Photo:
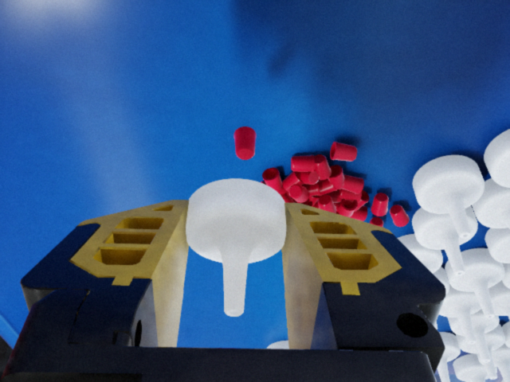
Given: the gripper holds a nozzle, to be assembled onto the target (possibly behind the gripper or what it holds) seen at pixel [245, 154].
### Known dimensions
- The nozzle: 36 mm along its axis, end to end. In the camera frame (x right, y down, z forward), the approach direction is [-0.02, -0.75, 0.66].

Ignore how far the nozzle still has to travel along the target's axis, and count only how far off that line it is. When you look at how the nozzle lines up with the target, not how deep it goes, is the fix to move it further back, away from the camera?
Yes
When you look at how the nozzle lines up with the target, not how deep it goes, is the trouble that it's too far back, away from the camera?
No
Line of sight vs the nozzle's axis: 53°
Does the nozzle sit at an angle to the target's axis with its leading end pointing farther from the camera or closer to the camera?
Closer
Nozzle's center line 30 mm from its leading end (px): x=234, y=293
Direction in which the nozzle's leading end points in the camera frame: [0.00, -0.78, 0.63]
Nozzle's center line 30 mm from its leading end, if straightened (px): x=236, y=291
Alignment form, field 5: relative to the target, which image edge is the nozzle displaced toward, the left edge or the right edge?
Left edge
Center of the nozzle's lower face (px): x=236, y=210
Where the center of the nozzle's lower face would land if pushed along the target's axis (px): x=237, y=147
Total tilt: 3°
